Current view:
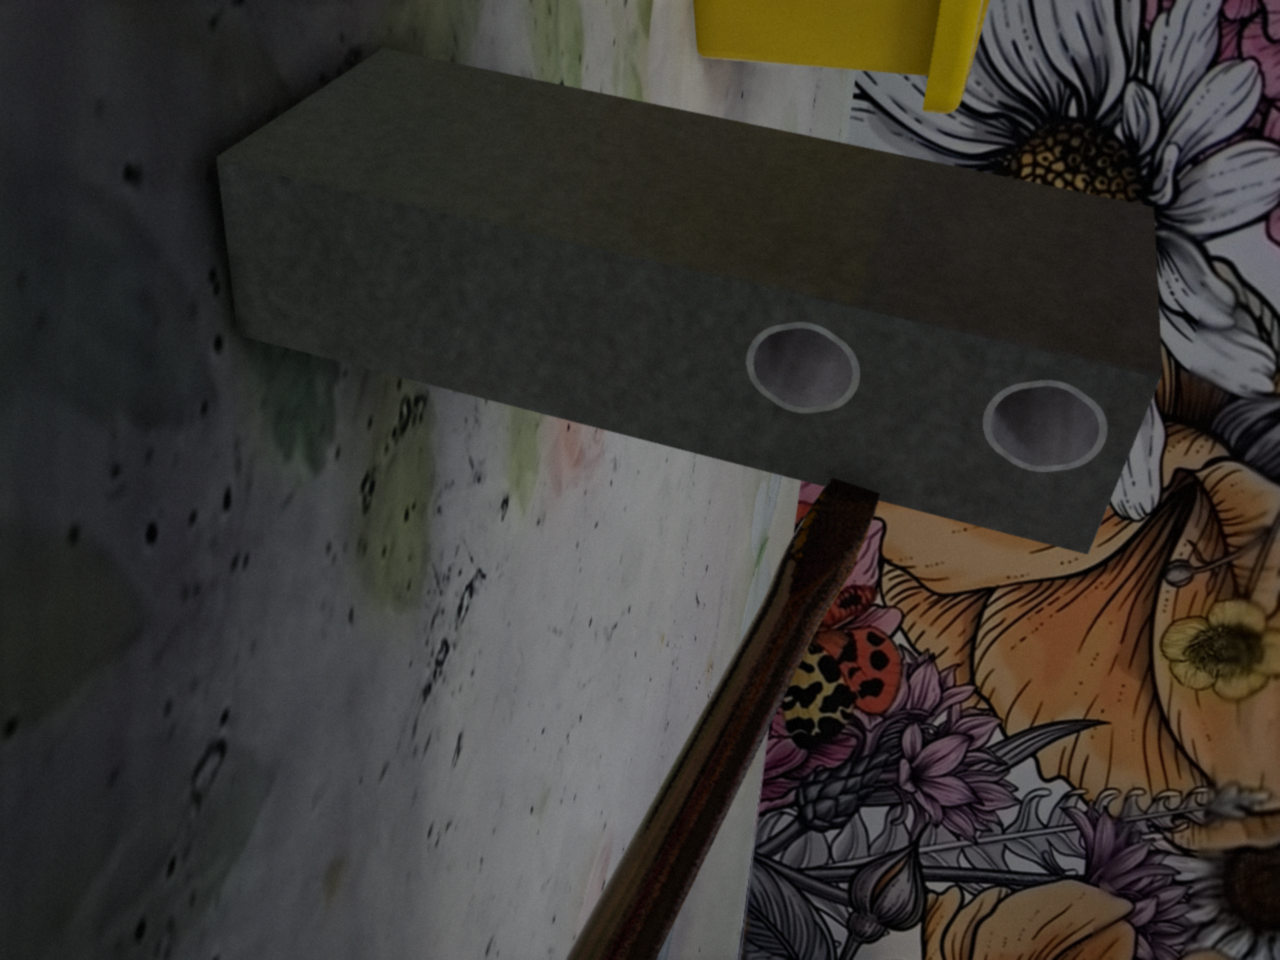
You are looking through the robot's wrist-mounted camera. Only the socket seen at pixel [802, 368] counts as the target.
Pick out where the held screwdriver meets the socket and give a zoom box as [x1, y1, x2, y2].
[700, 280, 1150, 730]
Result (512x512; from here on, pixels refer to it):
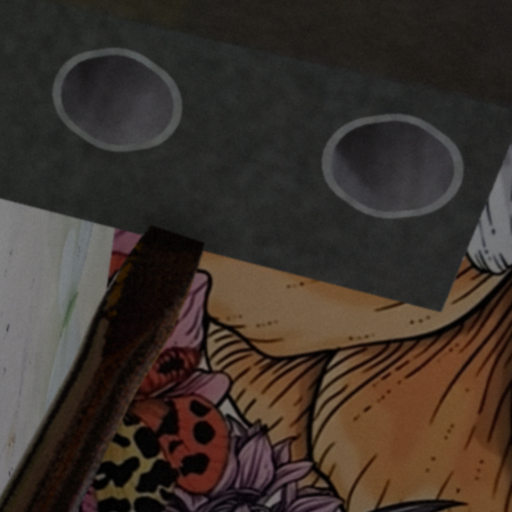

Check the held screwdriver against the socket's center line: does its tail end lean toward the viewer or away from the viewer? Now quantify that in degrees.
1 degree away

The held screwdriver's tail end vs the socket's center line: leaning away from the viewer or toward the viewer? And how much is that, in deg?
1 degree away

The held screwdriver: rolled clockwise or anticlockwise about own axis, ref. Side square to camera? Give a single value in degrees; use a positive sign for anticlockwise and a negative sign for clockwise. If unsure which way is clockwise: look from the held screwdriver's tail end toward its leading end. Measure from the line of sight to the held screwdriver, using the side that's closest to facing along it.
11

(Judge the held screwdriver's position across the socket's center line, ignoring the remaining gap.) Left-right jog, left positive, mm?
9.1 mm

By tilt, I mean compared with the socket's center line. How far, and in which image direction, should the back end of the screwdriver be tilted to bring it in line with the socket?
7° to the right

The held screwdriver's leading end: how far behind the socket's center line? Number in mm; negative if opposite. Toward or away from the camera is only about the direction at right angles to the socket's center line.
1.1

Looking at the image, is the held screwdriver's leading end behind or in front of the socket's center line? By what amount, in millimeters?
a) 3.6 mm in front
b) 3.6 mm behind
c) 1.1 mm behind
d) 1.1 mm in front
c
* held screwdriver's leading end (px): (176, 237)
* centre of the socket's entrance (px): (116, 101)
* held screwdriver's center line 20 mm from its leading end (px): (102, 380)
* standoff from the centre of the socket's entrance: 16.4 mm
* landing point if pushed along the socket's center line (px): (204, 140)
